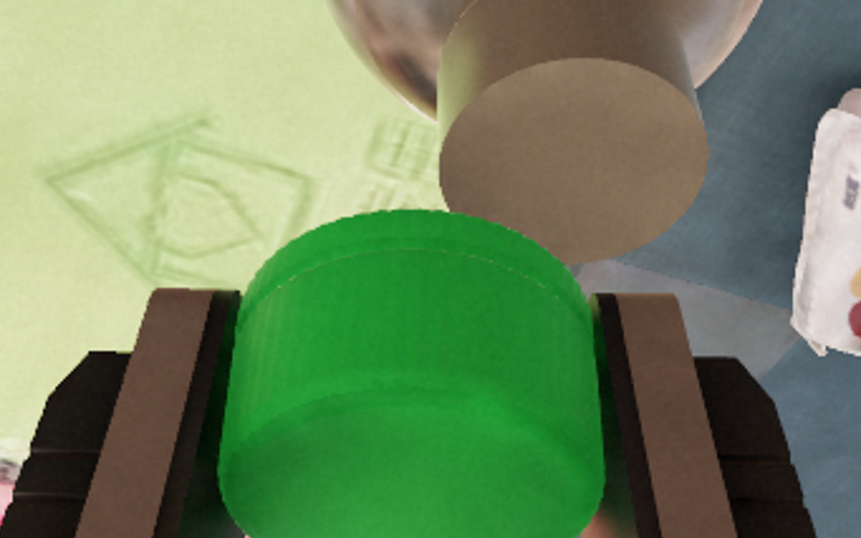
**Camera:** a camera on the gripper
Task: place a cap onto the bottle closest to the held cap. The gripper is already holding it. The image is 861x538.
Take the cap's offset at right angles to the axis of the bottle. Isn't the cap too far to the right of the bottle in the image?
No
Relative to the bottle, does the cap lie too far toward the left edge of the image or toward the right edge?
It lies too far toward the left edge.
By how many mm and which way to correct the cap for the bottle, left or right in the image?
15 mm right
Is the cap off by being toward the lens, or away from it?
Away from the lens, 3 mm.
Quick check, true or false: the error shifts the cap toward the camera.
False
